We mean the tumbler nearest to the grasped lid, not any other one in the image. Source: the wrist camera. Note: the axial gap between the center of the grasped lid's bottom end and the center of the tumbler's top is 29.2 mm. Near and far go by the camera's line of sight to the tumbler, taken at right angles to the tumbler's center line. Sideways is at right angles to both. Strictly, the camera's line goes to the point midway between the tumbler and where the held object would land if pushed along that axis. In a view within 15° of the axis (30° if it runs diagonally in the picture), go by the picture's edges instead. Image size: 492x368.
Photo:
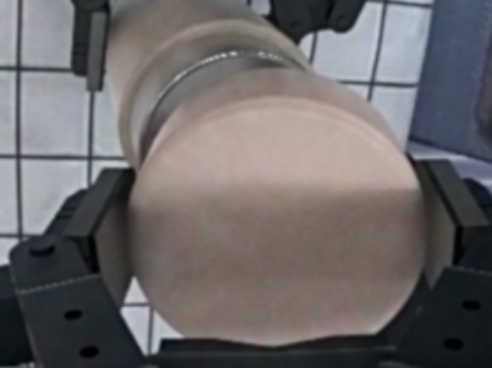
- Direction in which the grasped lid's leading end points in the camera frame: [-0.02, -0.30, 0.95]
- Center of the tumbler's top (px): (240, 149)

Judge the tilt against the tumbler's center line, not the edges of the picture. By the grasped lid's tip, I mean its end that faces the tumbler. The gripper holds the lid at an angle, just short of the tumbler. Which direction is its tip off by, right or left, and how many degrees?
Right, 13 degrees

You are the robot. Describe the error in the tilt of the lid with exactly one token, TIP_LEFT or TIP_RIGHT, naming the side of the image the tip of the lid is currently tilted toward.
TIP_RIGHT
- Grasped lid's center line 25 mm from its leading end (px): (277, 247)

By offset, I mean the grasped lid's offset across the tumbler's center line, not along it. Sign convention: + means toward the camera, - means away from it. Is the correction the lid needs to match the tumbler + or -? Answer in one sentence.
The correction is +.

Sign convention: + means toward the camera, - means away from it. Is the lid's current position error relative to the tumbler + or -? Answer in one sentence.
The error is -.
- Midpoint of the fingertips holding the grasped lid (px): (276, 204)
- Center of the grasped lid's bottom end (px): (276, 197)

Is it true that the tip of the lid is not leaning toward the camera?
Yes
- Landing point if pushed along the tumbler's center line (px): (246, 149)
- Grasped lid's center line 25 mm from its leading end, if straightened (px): (310, 251)
